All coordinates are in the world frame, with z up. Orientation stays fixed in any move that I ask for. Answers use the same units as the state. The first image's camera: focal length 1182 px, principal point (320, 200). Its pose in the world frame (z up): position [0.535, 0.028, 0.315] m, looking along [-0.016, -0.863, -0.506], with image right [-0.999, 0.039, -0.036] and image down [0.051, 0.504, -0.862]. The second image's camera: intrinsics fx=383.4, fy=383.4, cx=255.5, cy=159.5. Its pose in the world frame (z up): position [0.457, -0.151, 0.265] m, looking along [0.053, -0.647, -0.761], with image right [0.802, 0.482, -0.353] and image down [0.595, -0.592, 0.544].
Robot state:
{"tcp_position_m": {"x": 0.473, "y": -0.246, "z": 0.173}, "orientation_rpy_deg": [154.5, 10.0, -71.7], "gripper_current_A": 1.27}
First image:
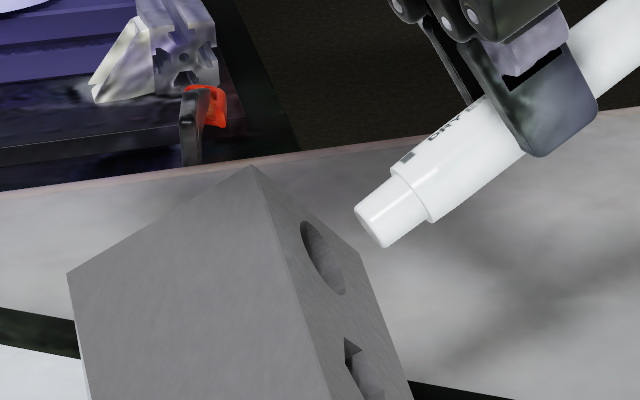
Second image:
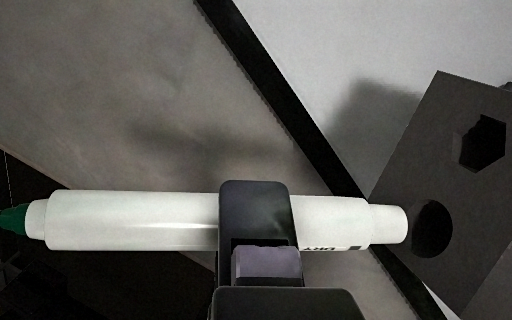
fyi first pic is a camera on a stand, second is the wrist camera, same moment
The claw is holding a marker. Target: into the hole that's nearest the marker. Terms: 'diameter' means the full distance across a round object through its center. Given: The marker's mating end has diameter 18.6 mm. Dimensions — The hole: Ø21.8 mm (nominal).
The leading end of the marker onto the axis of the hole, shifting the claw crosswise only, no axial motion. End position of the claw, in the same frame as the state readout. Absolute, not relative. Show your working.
Now at {"x": 0.473, "y": -0.246, "z": 0.173}
Move by {"x": 0.000, "y": 0.000, "z": -0.001}
x: 0.473 + 0.000 = 0.473
y: -0.246 + 0.000 = -0.246
z: 0.173 - 0.001 = 0.172
Final answer: {"x": 0.473, "y": -0.246, "z": 0.172}

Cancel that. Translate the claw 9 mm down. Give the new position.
{"x": 0.473, "y": -0.246, "z": 0.164}
